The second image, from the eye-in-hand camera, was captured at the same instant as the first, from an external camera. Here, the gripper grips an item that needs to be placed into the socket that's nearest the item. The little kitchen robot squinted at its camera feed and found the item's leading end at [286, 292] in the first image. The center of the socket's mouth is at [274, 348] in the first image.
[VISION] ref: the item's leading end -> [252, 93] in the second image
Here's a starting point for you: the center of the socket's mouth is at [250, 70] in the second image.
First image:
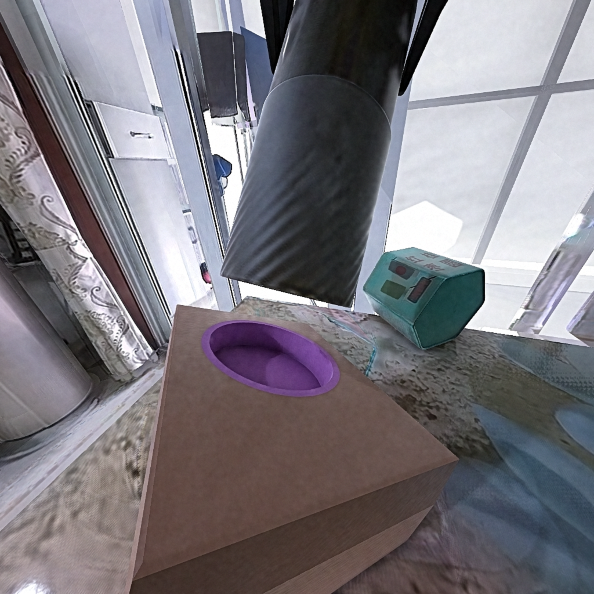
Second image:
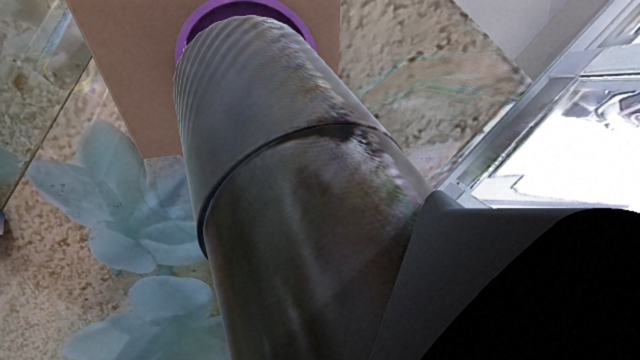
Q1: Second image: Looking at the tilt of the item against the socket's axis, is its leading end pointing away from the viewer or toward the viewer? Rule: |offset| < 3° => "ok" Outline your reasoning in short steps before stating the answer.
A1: Leading end at [252, 93]
50 mm back along its center line: [278, 145]
If it were straight, that would be at [257, 146]
The difference has a component of 1.0 px away from the viewer
At about 1.85 px/mm, that's 1.0 / 1.85 = 0.5 mm
Its rear end leans asin(0.5 / 50) = 1° that way, so its leading end points toward the viewer
Answer: ok

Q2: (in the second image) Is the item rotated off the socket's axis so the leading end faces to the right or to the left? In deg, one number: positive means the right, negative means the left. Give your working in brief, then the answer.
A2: Leading end at [252, 93]
50 mm back along its center line: [278, 145]
If it were straight, that would be at [257, 146]
The difference has a component of 20.5 px to the right
At about 2.3 px/mm, that's 20.5 / 2.3 = 8.9 mm
Its rear end leans asin(8.9 / 50) = 10° that way, so its leading end points to the left
Answer: -10

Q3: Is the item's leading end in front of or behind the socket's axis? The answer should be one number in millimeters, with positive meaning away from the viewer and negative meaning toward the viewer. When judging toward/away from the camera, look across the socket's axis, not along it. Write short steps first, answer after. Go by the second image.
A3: The second image: leading end at [252, 93], socket at [250, 70]
The first image: leading end at [286, 292], socket at [274, 348]
Let g be the gap along the axis, d the offset away from the second image's camera, and s the offset to the right in the second image
s ≈ -0.3 mm
In the second image it looks 11.7 mm out along the axis: 0.4 g + 0.92 d = 11.7
In the first image it looks 34.1 mm out along the axis: 0.91 g + 0.18 d + 0.38 s = 34.1
Solving: g = 38.4 mm, d = -4.0 mm
Answer: -4.0
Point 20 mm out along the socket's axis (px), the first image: [283, 320]
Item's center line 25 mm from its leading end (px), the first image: [296, 252]
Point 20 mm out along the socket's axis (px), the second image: [251, 84]
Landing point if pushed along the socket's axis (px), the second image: [249, 64]
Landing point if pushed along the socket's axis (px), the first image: [268, 348]
